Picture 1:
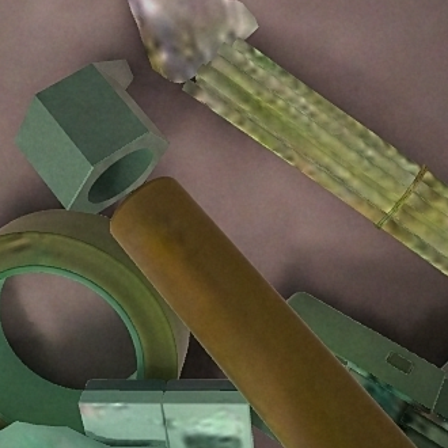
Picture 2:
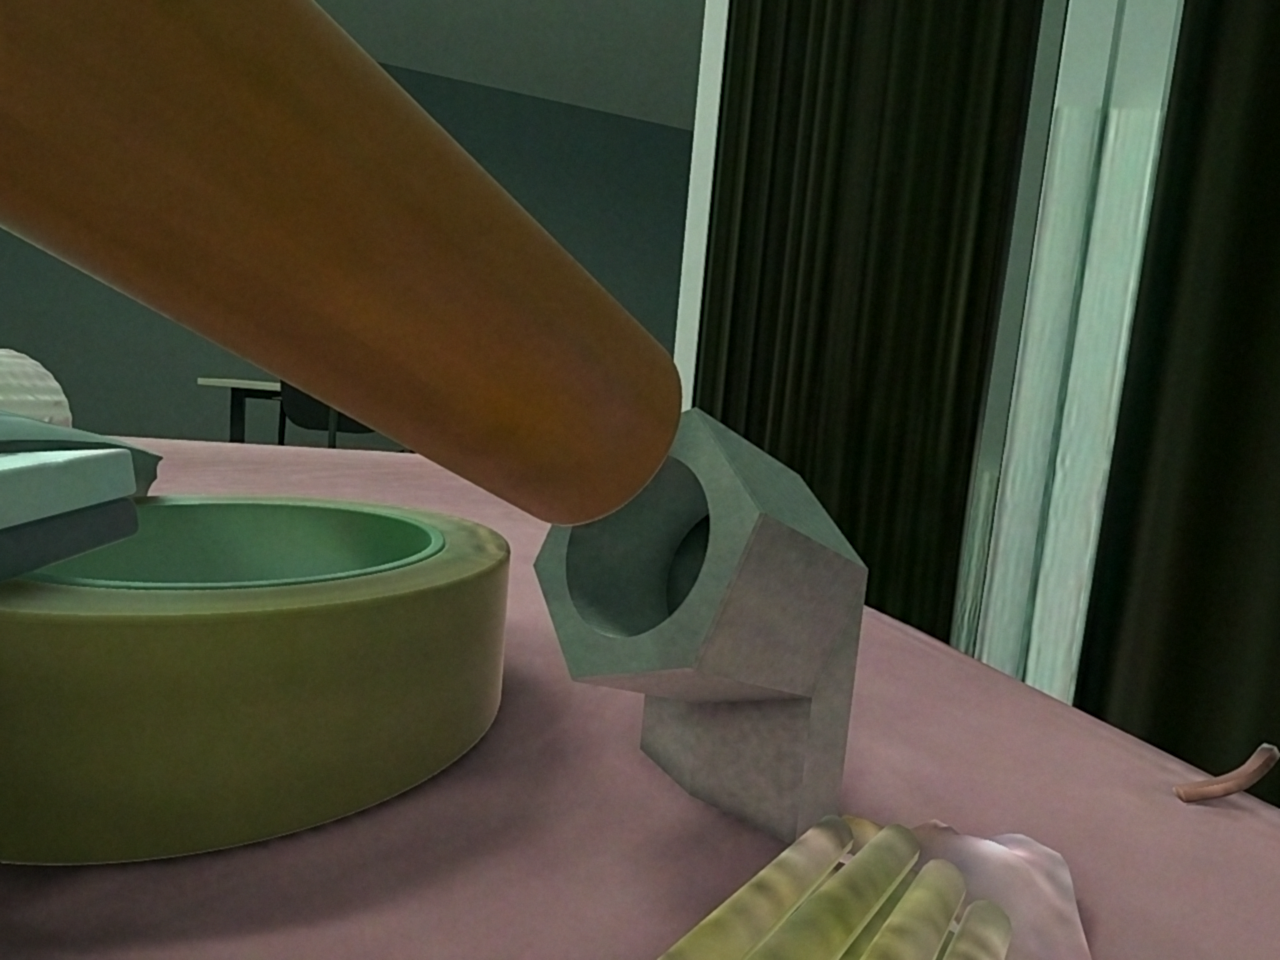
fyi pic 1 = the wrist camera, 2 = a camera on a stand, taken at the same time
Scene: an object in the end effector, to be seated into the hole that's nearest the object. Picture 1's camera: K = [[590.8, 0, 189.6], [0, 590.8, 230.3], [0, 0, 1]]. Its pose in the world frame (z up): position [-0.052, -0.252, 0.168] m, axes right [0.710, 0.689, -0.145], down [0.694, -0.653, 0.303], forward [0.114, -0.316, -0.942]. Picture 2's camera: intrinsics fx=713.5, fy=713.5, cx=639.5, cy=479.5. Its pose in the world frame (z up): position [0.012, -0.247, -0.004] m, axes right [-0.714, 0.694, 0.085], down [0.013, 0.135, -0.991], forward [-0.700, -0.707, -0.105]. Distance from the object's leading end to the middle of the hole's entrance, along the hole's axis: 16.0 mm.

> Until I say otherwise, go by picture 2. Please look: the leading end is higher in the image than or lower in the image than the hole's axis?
higher
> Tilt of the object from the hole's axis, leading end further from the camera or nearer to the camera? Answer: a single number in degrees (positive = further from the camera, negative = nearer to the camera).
+2.8
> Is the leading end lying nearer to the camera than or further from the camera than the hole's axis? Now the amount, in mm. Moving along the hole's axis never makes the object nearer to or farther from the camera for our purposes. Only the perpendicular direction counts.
nearer, 2.1 mm
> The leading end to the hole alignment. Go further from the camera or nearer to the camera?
further
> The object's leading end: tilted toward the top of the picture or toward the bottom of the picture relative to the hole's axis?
down
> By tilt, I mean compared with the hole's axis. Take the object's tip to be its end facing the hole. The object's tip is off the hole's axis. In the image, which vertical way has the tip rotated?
Down
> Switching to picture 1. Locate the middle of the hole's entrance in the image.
(120, 176)
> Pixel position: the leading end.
(142, 204)
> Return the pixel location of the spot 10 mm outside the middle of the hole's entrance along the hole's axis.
(138, 198)
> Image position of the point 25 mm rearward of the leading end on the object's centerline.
(191, 262)
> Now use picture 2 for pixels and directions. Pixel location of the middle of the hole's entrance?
(632, 542)
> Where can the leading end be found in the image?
(599, 432)
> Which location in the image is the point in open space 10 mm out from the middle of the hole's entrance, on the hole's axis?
(584, 523)
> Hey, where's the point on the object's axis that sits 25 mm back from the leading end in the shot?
(451, 322)
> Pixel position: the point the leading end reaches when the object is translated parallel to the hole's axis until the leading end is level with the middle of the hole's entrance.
(675, 473)
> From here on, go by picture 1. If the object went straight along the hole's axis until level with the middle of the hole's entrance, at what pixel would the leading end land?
(112, 167)
